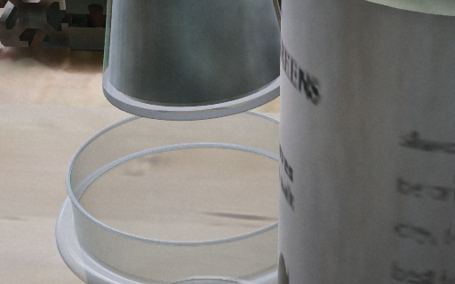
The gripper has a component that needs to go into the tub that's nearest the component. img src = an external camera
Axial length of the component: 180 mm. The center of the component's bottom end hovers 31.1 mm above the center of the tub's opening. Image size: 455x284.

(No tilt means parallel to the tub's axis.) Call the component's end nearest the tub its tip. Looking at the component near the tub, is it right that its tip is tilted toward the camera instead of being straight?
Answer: Yes
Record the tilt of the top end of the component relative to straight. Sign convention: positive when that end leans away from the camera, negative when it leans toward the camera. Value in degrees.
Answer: 5°
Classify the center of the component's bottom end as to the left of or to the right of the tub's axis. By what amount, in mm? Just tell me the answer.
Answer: Right, 2.4 mm
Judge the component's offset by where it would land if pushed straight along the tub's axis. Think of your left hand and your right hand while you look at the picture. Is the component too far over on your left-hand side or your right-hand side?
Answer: It's too far over on the right-hand side.
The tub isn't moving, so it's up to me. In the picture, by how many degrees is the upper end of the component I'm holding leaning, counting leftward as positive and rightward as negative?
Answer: 3°
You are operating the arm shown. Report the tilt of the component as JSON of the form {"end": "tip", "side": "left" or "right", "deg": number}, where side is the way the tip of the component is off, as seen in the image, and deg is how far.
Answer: {"end": "tip", "side": "right", "deg": 3}
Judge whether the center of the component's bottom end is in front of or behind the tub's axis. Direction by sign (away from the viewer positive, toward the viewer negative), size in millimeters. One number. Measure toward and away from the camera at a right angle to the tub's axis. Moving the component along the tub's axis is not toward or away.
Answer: +4.0
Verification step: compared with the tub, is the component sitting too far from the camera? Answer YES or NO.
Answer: YES
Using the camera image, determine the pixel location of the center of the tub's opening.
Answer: (195, 168)
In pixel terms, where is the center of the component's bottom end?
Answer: (198, 80)
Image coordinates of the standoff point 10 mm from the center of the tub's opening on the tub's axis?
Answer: (194, 143)
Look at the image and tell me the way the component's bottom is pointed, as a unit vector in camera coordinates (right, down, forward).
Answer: [0.08, 0.90, 0.44]
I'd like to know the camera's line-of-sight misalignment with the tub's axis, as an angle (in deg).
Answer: 58°
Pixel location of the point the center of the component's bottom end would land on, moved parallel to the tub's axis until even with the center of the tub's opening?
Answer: (202, 162)
